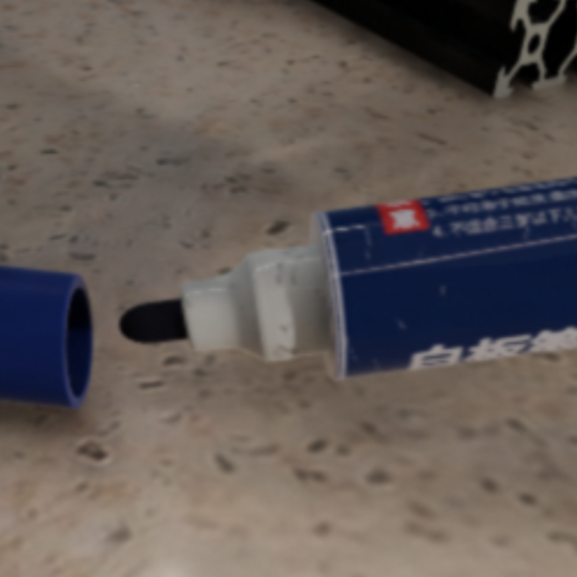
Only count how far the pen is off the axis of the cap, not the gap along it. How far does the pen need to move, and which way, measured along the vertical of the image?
2.3 mm toward the bottom
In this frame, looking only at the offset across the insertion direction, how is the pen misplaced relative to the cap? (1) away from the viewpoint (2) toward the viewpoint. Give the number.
2
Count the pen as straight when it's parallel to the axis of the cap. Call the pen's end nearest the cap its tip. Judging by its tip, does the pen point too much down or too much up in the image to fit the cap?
down
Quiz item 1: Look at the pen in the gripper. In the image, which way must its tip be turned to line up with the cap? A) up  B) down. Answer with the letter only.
A
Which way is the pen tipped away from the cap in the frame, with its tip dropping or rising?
dropping
